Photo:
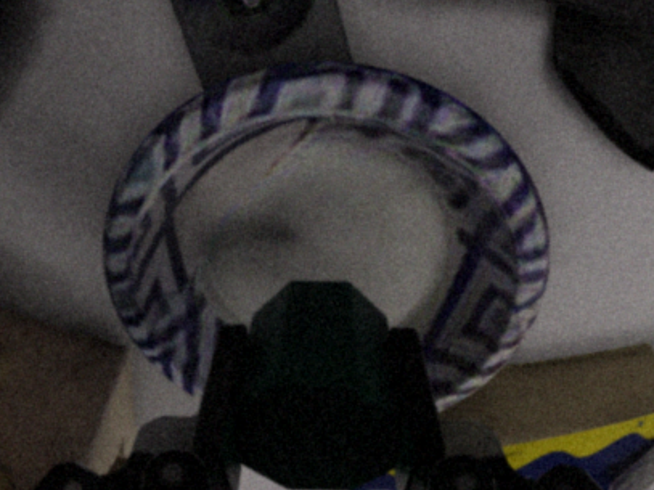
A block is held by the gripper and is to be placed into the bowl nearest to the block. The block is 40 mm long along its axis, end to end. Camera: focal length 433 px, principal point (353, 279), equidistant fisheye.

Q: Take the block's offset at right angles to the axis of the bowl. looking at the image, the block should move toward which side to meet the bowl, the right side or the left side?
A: the right side
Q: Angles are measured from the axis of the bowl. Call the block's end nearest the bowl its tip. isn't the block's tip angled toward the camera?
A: no
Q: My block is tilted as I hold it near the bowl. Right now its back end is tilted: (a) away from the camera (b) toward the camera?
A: b
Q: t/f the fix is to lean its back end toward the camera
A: false
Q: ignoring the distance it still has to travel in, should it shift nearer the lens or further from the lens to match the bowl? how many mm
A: further from the lens, 5.9 mm
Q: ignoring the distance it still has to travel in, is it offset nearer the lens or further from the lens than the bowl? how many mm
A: nearer the lens, 5.9 mm
